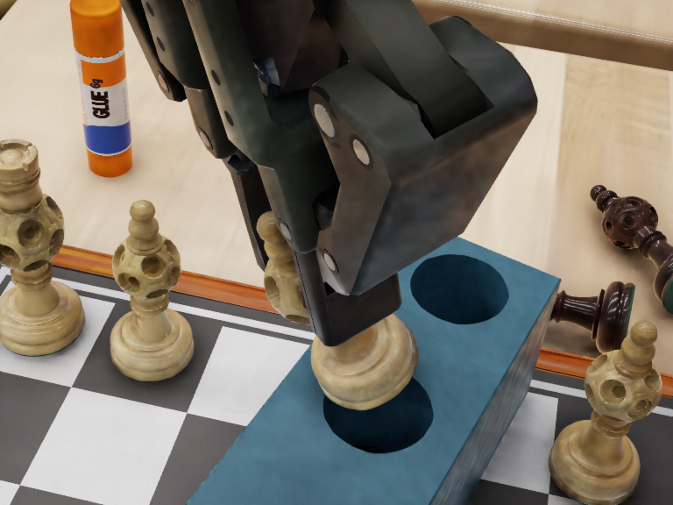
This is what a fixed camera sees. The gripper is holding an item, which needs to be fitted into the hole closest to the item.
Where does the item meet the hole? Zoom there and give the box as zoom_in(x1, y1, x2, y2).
zoom_in(220, 100, 620, 500)
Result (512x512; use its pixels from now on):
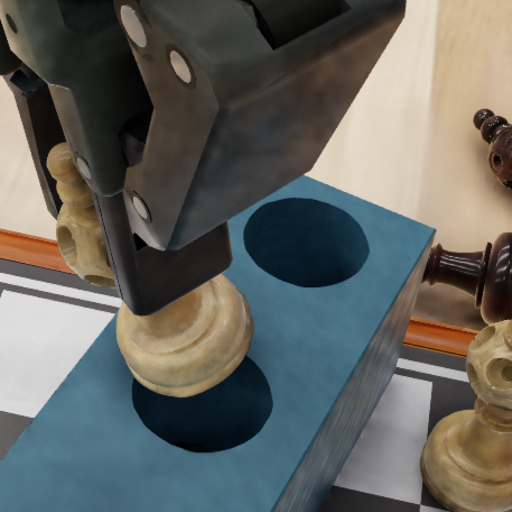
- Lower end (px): (190, 337)
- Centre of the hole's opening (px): (202, 394)
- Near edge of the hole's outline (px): (194, 452)
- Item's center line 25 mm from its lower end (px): (148, 277)
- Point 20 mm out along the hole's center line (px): (211, 331)
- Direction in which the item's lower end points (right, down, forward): [0.35, 0.54, 0.76]
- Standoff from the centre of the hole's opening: 7.6 mm
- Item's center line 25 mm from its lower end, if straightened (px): (201, 254)
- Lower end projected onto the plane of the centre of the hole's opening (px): (187, 360)

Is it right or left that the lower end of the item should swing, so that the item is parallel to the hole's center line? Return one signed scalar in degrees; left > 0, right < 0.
22.6

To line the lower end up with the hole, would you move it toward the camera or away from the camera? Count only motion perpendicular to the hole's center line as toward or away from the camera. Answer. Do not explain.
Toward

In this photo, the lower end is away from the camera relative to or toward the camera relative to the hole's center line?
Away

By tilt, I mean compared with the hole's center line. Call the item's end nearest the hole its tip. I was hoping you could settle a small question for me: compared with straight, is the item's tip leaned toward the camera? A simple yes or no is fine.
No

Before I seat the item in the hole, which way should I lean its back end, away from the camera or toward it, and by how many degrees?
Away from the camera, by 14.5 degrees.
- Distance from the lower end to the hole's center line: 9.5 mm
